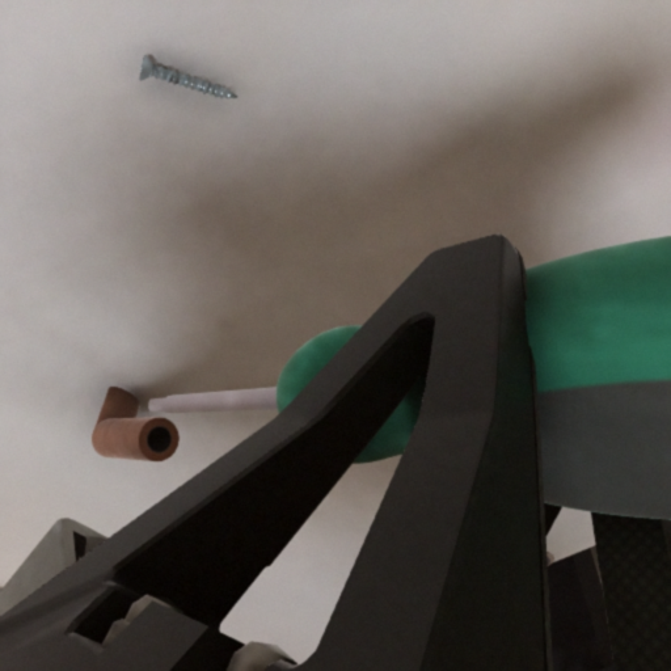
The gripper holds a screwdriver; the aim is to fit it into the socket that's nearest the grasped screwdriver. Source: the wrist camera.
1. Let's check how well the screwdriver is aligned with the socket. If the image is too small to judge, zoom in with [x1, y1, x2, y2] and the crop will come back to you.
[50, 340, 220, 510]
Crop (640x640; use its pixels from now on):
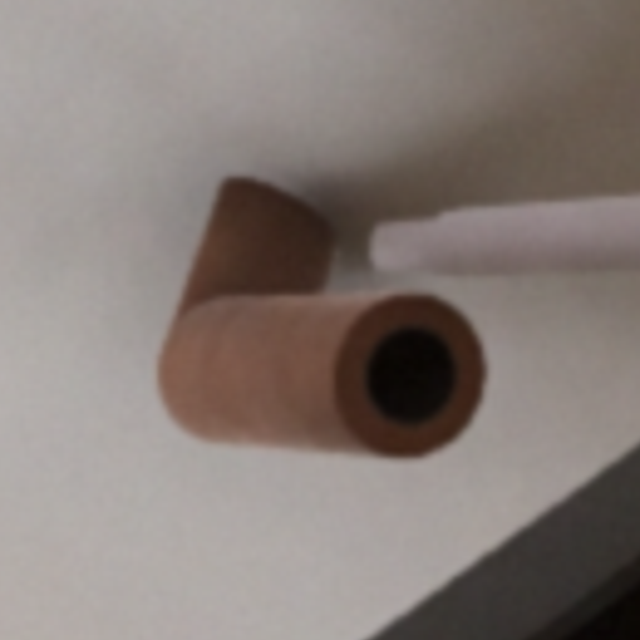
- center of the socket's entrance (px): (411,375)
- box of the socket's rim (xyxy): [367, 328, 454, 422]
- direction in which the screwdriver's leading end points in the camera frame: [-0.64, 0.11, 0.76]
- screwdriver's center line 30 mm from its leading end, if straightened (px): (564,237)
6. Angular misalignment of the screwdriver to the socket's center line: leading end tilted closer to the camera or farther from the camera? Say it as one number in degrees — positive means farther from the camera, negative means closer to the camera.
0
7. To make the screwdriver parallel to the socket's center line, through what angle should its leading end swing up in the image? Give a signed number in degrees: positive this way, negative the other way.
0
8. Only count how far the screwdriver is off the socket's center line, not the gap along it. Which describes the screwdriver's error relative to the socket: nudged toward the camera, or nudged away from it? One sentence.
It's nudged toward the camera.
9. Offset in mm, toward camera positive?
12.2 mm
